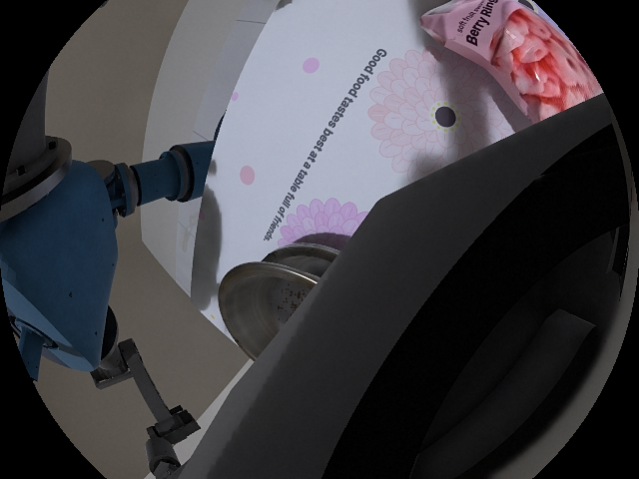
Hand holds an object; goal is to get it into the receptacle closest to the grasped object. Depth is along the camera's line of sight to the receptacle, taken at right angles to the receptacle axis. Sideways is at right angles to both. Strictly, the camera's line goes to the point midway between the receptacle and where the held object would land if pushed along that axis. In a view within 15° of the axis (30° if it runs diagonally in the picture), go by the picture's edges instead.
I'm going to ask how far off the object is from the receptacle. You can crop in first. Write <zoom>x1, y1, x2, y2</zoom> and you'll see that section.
<zoom>160, 199, 440, 479</zoom>
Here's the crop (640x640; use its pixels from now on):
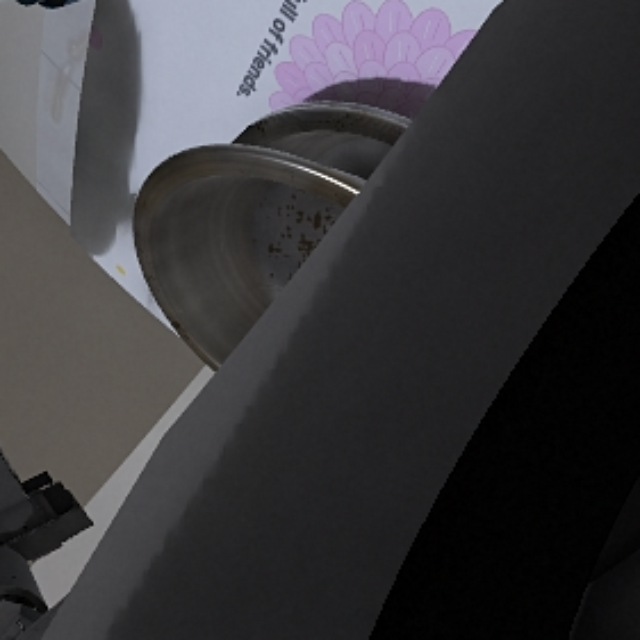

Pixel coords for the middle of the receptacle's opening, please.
[355, 268]

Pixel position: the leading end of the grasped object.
[343, 262]

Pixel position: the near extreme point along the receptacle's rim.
[425, 160]

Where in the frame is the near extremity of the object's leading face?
[384, 196]

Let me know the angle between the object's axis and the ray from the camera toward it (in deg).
49 deg

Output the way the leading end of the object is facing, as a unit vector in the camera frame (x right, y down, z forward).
[0.38, -0.38, 0.85]

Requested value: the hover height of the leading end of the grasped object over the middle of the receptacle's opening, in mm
7.2 mm

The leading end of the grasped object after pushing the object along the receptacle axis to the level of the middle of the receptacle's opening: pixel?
[349, 253]

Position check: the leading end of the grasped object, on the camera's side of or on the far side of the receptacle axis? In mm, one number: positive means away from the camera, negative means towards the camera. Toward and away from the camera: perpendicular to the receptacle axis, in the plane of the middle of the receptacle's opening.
-7.5

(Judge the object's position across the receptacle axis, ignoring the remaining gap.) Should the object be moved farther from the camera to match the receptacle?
Yes
